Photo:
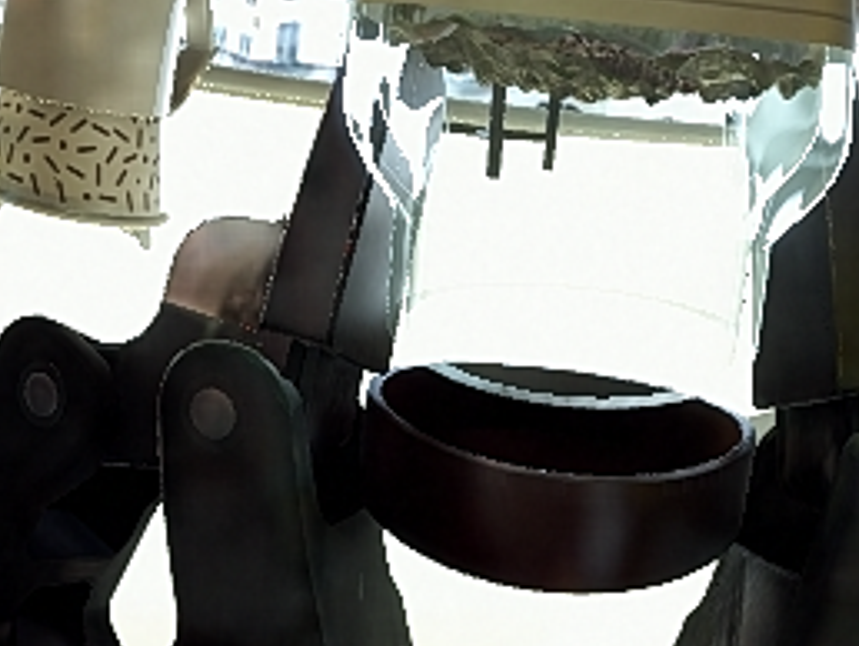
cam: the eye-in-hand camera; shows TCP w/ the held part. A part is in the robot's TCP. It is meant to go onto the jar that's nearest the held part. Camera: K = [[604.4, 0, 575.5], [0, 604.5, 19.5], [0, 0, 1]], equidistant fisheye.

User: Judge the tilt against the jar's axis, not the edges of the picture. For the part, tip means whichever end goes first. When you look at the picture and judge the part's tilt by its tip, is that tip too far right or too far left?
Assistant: The tip is too far right.

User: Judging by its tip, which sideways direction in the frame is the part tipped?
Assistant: Right

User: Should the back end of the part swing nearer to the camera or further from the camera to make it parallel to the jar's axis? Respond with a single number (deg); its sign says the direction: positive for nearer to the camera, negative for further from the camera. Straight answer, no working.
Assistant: -10

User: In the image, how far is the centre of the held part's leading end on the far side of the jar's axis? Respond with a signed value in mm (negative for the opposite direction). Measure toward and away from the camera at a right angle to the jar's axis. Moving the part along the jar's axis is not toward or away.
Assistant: 3.0

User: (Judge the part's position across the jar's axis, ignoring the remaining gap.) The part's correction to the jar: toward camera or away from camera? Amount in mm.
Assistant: Toward camera, 3.0 mm.
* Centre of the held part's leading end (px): [562, 407]
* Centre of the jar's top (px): [572, 329]
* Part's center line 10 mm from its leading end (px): [551, 482]
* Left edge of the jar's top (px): [394, 303]
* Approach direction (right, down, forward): [0.09, -0.98, 0.18]
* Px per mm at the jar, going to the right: 9.5
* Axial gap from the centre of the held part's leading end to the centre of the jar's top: 11.1 mm
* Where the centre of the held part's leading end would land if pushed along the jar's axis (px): [571, 320]
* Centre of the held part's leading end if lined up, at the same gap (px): [562, 419]
